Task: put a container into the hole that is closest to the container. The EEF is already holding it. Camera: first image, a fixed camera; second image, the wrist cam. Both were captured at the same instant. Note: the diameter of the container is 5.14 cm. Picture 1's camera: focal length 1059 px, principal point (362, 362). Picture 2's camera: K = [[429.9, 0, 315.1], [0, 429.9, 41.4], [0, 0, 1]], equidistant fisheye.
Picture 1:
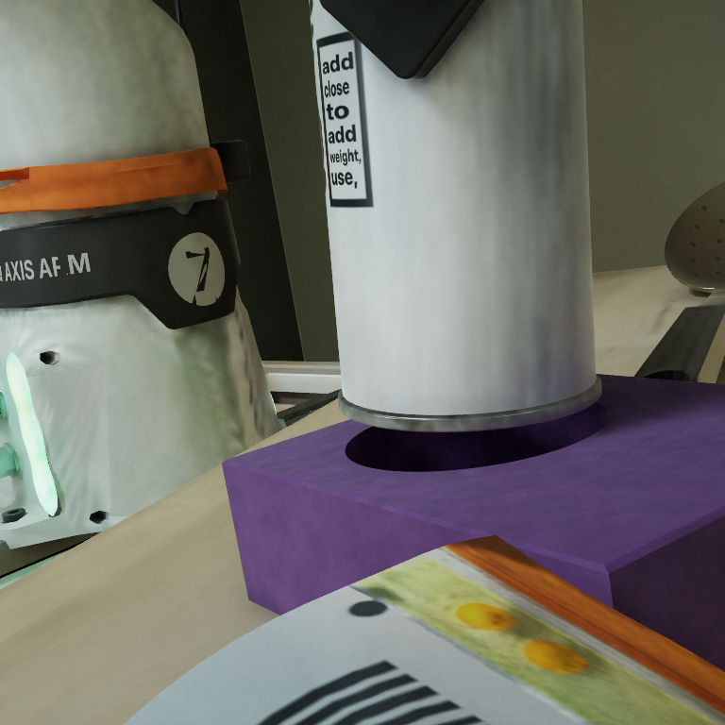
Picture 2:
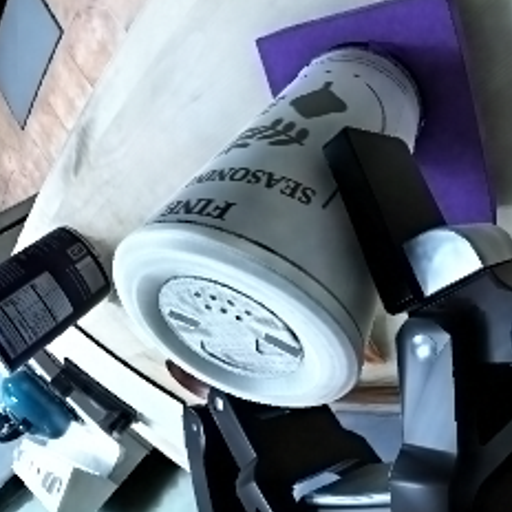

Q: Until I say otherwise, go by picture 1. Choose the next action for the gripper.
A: Swing the container's tail end 5° left, pivoting on its leading end. Shift the container 1 mm to the near side. Then slide it straight in.
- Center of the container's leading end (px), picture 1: (468, 397)
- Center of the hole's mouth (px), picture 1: (475, 429)
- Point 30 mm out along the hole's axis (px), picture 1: (452, 279)
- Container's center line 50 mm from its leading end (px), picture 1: (452, 138)
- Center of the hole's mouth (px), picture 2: (360, 105)
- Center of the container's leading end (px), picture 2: (355, 109)
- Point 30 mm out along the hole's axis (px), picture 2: (336, 135)
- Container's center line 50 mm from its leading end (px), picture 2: (318, 177)
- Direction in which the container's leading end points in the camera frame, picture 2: [0.29, -0.25, 0.92]
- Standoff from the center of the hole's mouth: 6 mm
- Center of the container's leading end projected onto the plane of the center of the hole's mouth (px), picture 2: (360, 104)
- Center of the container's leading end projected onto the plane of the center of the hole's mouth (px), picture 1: (473, 428)
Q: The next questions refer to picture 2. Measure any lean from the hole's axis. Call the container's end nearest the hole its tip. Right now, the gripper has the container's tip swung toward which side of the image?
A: Left
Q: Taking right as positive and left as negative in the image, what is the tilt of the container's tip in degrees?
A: -4°
